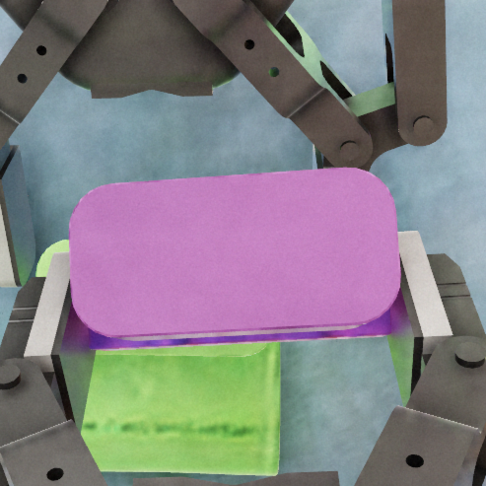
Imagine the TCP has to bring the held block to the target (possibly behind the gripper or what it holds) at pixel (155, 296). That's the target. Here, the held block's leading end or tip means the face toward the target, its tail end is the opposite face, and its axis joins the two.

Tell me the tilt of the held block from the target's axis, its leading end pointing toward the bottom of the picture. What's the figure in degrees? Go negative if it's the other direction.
0
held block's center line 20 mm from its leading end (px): (234, 266)

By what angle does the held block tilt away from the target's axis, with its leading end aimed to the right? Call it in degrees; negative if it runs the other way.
1
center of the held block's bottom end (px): (237, 275)

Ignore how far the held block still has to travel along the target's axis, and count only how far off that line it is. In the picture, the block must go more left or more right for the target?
More left
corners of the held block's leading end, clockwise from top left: (97, 216), (372, 198), (382, 336), (103, 351)
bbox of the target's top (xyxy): [36, 237, 278, 357]
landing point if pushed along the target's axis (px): (238, 280)
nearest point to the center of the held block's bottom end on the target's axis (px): (148, 292)

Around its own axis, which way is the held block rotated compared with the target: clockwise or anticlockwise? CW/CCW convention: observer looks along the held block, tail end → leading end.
anticlockwise

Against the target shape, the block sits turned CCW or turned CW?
CCW

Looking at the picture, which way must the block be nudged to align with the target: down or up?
Down

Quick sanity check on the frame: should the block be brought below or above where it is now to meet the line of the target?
Below
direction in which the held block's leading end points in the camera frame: [0.09, 0.09, 0.99]
